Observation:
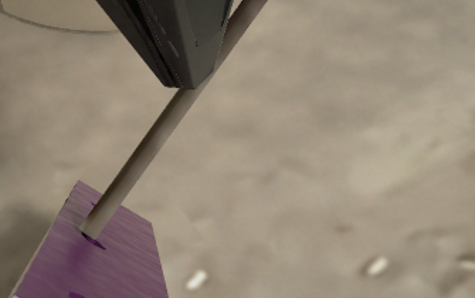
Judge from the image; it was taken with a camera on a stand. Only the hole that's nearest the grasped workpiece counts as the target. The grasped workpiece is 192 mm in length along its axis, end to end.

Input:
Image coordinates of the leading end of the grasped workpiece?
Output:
(85, 233)
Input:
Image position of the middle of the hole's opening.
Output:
(94, 241)
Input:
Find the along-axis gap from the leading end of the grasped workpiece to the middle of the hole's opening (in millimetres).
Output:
1.0 mm
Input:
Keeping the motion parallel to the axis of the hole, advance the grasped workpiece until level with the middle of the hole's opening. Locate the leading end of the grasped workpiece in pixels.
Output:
(83, 236)
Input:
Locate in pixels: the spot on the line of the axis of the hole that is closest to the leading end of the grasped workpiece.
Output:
(96, 238)
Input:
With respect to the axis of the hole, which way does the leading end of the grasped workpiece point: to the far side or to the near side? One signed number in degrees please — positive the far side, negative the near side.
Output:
-7.5
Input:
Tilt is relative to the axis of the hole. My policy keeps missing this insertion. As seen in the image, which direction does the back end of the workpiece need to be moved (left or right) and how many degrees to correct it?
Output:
Left, 4.4 degrees
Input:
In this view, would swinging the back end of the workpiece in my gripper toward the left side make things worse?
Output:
No
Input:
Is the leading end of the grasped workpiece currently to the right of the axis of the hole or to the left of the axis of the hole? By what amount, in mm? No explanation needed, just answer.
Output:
Left, 2.7 mm
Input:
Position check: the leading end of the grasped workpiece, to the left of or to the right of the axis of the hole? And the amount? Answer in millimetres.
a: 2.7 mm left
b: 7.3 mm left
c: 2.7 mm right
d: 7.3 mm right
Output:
a
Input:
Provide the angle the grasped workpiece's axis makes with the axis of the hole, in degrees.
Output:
8.7°
